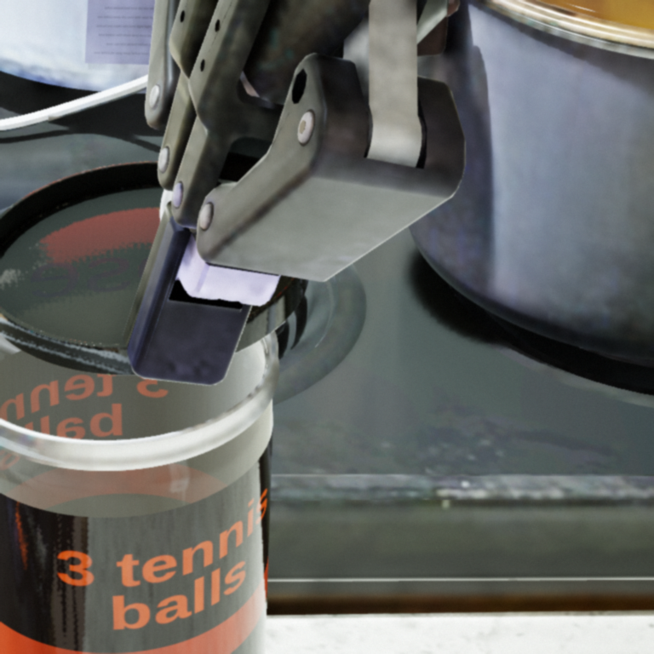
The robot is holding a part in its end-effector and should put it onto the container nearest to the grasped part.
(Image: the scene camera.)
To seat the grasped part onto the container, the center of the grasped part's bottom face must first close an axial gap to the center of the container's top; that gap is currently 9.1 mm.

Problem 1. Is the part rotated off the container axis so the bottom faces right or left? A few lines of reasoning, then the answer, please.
Bottom at (146, 275)
10 mm back along its center line: (142, 240)
If it were straight, that would be at (145, 238)
The difference has a component of 3.1 px left
At about 4.36 px/mm, that's 3.1 / 4.36 = 0.7 mm
Its upper end leans asin(0.7 / 10) = 4° that way, so its bottom points right
=> Right
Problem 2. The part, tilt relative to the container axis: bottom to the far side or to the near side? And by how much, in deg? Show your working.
Bottom at (146, 275)
10 mm back along its center line: (142, 240)
If it were straight, that would be at (145, 238)
The difference has a component of 1.1 px to the near side
At about 2.21 px/mm, that's 1.1 / 2.21 = 0.5 mm
Its upper end leans asin(0.5 / 10) = 3° that way, so its bottom points to the far side
=> Far side, 3°
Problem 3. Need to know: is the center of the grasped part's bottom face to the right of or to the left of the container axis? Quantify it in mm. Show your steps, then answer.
Bottom at (146, 275), container at (113, 344)
Gap along the axis ≈ 9.1 mm
Pushed straight on, it lands at (146, 308)
Its miss has a component of 34.4 px right
Scale that way ≈ 4.32 px/mm
Offset = 34.4 / 4.32 = 8.0 mm
=> Right, 8.0 mm
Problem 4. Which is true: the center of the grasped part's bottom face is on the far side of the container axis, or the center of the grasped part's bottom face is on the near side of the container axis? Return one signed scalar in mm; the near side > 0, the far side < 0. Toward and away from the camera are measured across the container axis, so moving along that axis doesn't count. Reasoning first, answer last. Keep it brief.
Bottom at (146, 275), container at (113, 344)
Gap along the axis ≈ 9.1 mm
Pushed straight on, it lands at (146, 308)
Its miss has a component of 35.4 px to the far side
Scale that way ≈ 2.37 px/mm
Offset = 35.4 / 2.37 = 14.9 mm
=> -14.9
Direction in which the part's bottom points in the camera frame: [0.02, 0.80, 0.60]
